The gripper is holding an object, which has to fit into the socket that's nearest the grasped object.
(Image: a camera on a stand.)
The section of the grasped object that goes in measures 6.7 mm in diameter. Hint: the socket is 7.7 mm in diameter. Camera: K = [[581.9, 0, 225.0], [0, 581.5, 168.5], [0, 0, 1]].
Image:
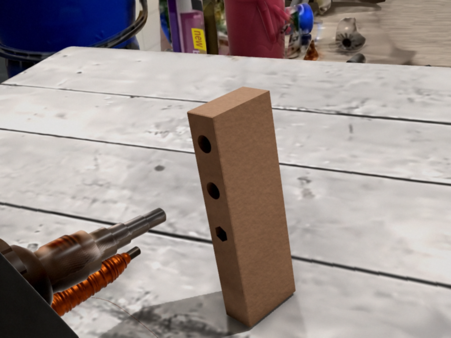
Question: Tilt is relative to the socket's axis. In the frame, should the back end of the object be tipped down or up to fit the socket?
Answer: down
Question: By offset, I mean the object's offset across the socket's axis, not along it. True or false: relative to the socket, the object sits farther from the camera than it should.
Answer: False
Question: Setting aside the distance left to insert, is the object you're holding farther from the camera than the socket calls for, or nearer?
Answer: Nearer
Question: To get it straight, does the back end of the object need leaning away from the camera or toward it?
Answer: Away from the camera
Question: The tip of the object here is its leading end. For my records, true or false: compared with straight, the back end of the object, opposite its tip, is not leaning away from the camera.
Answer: True
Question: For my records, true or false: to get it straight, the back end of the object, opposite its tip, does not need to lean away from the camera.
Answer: False
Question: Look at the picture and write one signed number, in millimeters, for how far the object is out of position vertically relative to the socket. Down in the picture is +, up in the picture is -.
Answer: -1.8 mm
